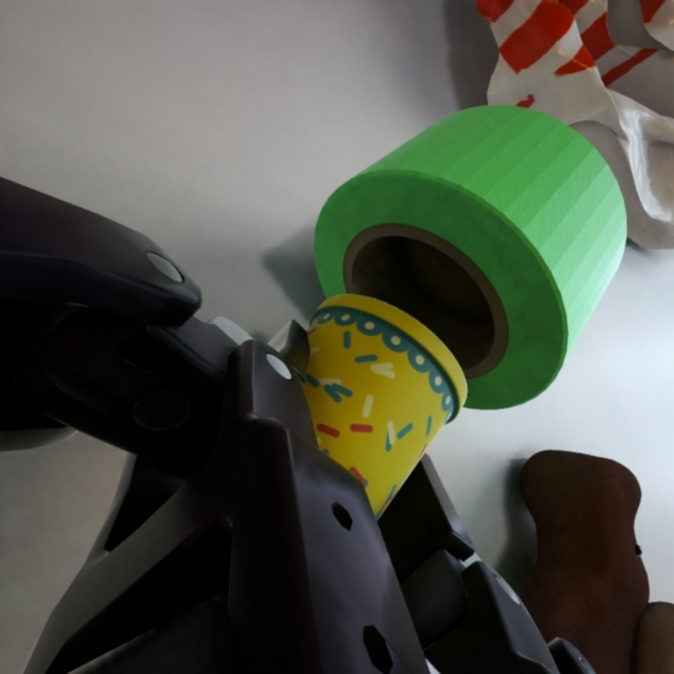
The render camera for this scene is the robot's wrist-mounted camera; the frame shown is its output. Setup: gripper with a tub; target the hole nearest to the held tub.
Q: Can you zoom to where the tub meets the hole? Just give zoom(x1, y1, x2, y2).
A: zoom(280, 100, 650, 470)
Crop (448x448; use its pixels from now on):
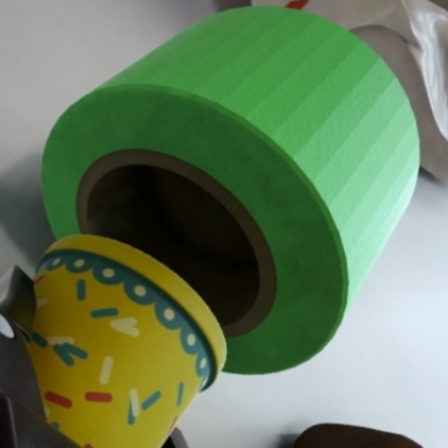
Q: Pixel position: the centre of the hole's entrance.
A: (163, 253)
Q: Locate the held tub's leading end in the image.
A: (128, 312)
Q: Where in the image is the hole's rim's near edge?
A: (215, 195)
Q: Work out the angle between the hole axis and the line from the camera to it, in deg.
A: 50.8°
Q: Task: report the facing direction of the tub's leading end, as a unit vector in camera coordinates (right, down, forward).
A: [0.57, -0.68, 0.46]
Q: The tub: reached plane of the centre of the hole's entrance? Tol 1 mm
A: No
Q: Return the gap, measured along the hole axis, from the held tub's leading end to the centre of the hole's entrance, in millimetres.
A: 18 mm
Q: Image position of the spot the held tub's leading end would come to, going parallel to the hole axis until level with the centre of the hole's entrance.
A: (171, 265)
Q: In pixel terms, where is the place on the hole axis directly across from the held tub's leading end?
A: (119, 298)
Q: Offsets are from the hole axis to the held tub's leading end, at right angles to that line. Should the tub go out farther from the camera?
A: No
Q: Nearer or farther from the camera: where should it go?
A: nearer
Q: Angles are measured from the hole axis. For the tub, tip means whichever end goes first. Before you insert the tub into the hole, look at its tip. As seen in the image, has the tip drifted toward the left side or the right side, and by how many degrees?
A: The left side, 5.8 degrees
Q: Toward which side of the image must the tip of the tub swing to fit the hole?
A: Right
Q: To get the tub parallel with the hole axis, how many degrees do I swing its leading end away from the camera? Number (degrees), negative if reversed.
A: 1.4
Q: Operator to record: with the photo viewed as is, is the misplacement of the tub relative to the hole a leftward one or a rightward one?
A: Rightward
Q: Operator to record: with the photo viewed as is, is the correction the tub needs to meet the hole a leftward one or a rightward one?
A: Leftward
